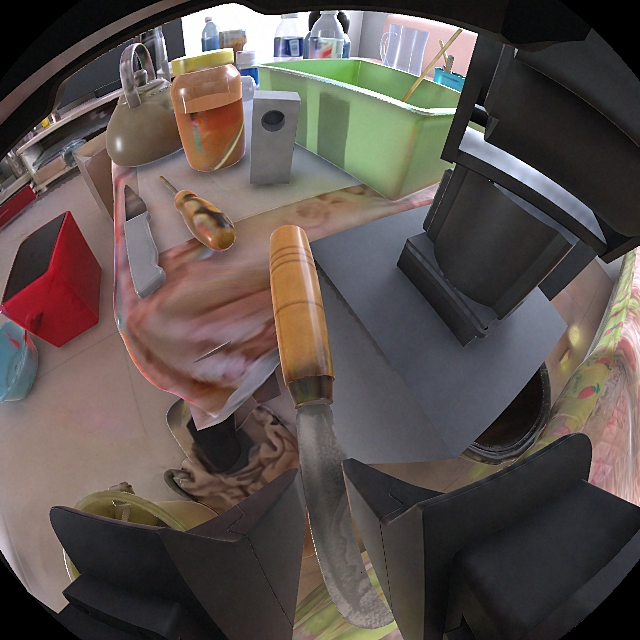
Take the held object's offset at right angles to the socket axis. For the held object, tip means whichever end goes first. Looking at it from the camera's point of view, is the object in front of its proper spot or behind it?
behind
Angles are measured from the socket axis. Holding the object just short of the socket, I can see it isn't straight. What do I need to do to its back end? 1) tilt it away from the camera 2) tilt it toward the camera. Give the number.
1
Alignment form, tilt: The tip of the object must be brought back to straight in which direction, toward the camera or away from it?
The tip must be brought back 2° toward the camera.
